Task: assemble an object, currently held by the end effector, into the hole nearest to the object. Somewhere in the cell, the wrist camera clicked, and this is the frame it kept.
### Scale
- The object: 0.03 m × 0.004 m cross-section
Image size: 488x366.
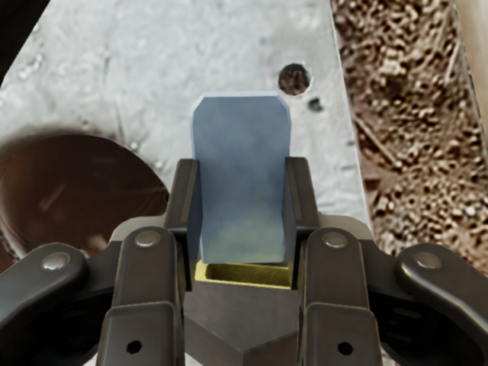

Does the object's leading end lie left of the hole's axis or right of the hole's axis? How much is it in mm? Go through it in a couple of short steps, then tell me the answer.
Leading end at (242, 259), hole at (252, 274)
Gap along the axis ≈ 3.4 mm
Pushed straight in, it lands at (242, 265)
Its miss has a component of 10.3 px left
Scale that way ≈ 2.72 px/mm
Offset = 10.3 / 2.72 = 3.8 mm
So: 3.8 mm left

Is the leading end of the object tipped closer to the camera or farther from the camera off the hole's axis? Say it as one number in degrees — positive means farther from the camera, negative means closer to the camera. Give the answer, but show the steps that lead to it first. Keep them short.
Leading end at (242, 259)
50 mm back along its center line: (240, 135)
If it were straight, that would be at (245, 139)
The difference has a component of 3.4 px farther from the camera
At about 1.6 px/mm, that's 3.4 / 1.6 = 2.1 mm
Its tail end leans asin(2.1 / 50) = 2° that way, so its leading end points closer to the camera
So: -2

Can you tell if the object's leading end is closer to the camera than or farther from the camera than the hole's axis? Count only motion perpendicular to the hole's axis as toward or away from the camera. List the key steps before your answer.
Leading end at (242, 259), hole at (252, 274)
Gap along the axis ≈ 3.4 mm
Pushed straight in, it lands at (242, 265)
Its miss has a component of 8.5 px farther from the camera
Scale that way ≈ 2.02 px/mm
Offset = 8.5 / 2.02 = 4.2 mm
So: Farther

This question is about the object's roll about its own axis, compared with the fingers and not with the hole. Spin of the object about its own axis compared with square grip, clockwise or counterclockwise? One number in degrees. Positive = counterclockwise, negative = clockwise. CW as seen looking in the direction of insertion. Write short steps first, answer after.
Across its leading end, its midline runs from (201, 260) to (283, 258)
Square in the fingers, that would run from (201, 259) to (283, 259)
So it's rolled about 1° counterclockwise
So: 1

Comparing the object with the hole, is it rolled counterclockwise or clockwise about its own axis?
Counterclockwise

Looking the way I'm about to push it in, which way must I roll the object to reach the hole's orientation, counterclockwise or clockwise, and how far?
Clockwise, 7°.

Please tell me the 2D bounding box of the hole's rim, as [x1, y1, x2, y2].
[203, 262, 300, 288]

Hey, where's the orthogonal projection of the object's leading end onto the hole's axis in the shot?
(252, 268)
